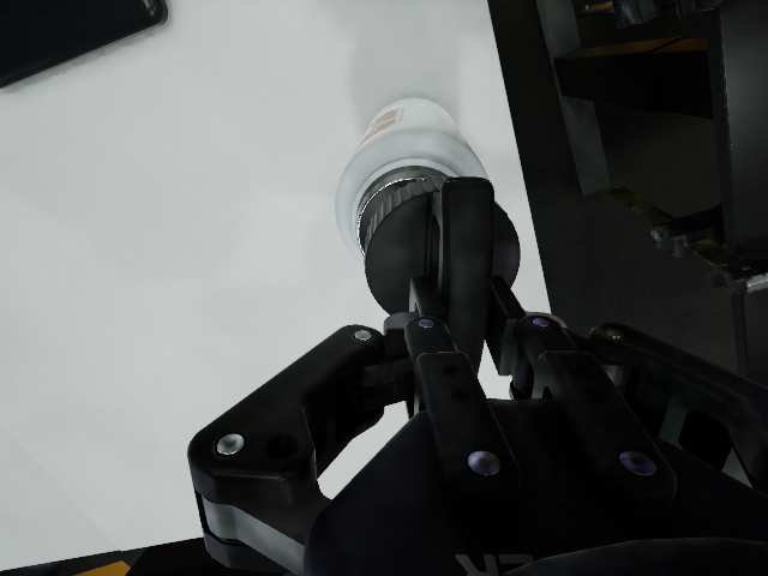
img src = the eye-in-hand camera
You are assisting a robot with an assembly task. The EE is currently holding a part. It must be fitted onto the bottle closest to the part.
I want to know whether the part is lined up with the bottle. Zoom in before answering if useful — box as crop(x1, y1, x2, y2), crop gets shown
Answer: crop(330, 140, 590, 400)
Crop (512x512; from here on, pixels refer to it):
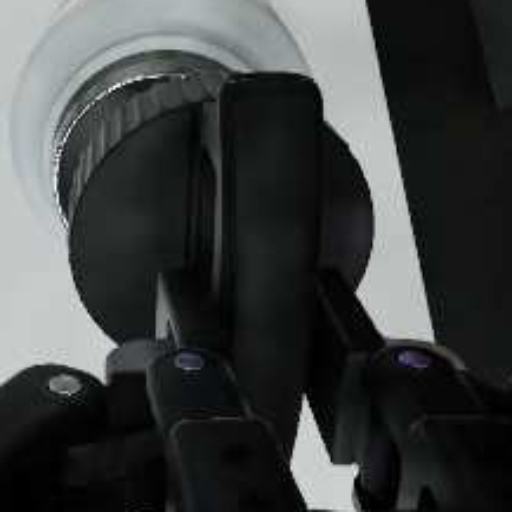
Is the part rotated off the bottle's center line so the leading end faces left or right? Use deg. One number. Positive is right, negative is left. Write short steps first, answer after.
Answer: Leading end at (207, 207)
50 mm back along its center line: (244, 312)
If it were straight, that would be at (219, 305)
The difference has a component of 24.8 px right
At about 5.18 px/mm, that's 24.8 / 5.18 = 4.8 mm
Its back end leans asin(4.8 / 50) = 6° that way, so its leading end points left
So: -6
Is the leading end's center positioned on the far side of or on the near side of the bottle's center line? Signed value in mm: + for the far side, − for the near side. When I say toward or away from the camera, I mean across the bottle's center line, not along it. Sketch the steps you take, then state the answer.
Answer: Leading end at (207, 207), bottle at (164, 184)
Gap along the axis ≈ 9.2 mm
Pushed straight on, it lands at (206, 194)
Its miss has a component of 12.7 px to the far side
Scale that way ≈ 3.72 px/mm
Offset = 12.7 / 3.72 = 3.4 mm
So: 3.4
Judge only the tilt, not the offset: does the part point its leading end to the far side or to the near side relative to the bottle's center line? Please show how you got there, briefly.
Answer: Leading end at (207, 207)
50 mm back along its center line: (244, 312)
If it were straight, that would be at (219, 305)
The difference has a component of 9.2 px to the far side
At about 4.52 px/mm, that's 9.2 / 4.52 = 2.0 mm
Its back end leans asin(2.0 / 50) = 2° that way, so its leading end points to the near side
So: near side
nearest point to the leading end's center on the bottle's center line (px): (164, 198)
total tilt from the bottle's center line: 6°
